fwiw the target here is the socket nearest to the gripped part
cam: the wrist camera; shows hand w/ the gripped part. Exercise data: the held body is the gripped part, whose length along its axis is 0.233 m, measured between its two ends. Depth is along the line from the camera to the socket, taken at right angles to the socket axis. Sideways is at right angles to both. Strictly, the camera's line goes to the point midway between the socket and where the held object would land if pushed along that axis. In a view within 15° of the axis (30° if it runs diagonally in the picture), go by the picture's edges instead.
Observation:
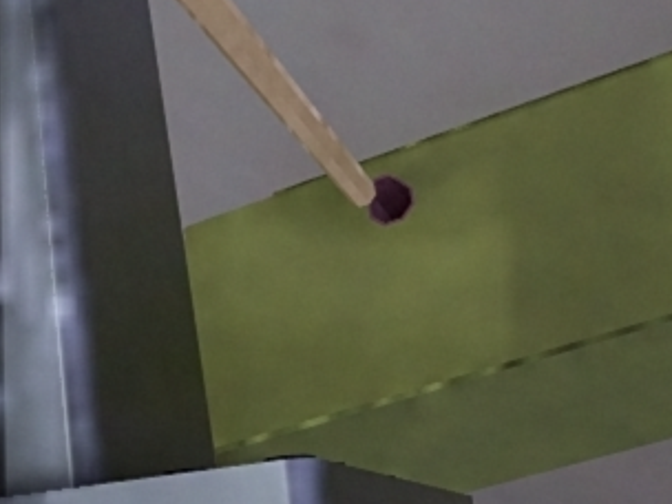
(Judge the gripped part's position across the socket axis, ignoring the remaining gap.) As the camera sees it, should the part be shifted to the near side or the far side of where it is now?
the far side

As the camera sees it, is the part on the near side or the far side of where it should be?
the near side

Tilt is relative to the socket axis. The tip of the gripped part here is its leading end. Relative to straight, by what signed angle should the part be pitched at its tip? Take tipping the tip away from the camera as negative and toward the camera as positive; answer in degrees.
+8.9°

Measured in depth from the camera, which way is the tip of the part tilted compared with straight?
Away from the camera

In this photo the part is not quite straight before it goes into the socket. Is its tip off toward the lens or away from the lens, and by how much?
Away from the lens, 8.9°

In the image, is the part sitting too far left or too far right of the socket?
Left
